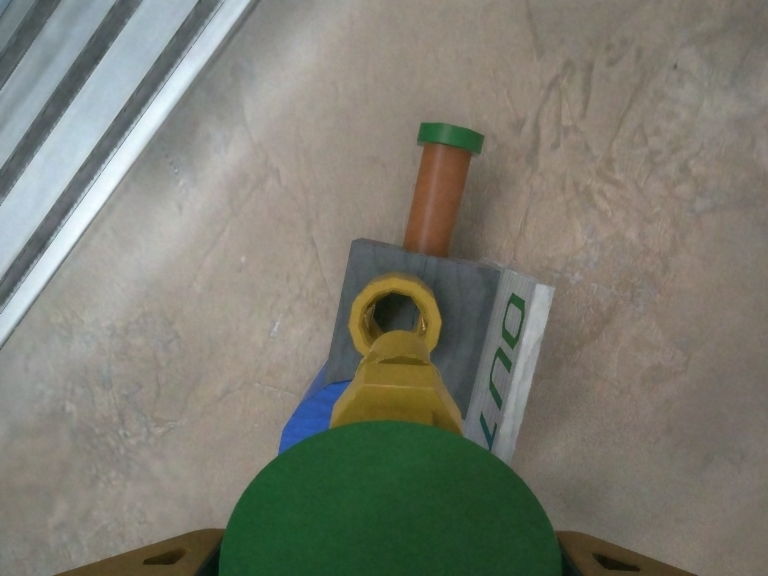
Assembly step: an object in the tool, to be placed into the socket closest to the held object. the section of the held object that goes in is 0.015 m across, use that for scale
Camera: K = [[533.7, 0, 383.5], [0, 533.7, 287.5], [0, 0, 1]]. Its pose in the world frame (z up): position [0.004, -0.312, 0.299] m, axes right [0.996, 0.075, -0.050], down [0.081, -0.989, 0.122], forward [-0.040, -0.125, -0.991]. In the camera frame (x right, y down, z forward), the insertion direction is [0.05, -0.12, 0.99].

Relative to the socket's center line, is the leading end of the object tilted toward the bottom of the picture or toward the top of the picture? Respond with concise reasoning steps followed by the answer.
Leading end at (399, 351)
50 mm back along its center line: (391, 521)
If it were straight, that would be at (393, 427)
The difference has a component of 102.9 px toward the bottom of the picture
At about 5.78 px/mm, that's 102.9 / 5.78 = 17.8 mm
Its back end leans asin(17.8 / 50) = 21° that way, so its leading end points toward the top of the picture
Answer: up
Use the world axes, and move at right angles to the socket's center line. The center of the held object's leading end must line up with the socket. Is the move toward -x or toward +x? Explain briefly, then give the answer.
Move to the right ≈ -2.3 mm, along [1.00, 0.08, 0.00]
Move toward the bottom of the picture ≈ -0.3 mm, along [0.08, -1.00, 0.00]
x: -2.3 × 1.0 + -0.3 × 0.08 = -2.3 mm
Answer: -x
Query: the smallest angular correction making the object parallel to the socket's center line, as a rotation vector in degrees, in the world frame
[-21, -1, 0]
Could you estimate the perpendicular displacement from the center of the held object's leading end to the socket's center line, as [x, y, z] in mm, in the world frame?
[-2.3, 0.1, 0.0]
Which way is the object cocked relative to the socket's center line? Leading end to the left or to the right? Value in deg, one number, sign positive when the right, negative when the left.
0
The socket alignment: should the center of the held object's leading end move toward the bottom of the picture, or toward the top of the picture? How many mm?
0.3 mm up
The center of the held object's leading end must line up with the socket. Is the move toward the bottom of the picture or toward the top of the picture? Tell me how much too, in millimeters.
0.3 mm up
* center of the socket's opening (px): (394, 324)
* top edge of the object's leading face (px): (399, 327)
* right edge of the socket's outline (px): (429, 324)
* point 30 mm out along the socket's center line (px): (391, 345)
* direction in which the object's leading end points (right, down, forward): [0.05, -0.47, 0.88]
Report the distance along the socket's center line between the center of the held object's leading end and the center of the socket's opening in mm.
Hard to tell from nearly end-on: probably 21 to 39 mm. A look from the side would help.
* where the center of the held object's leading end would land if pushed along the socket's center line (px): (401, 325)
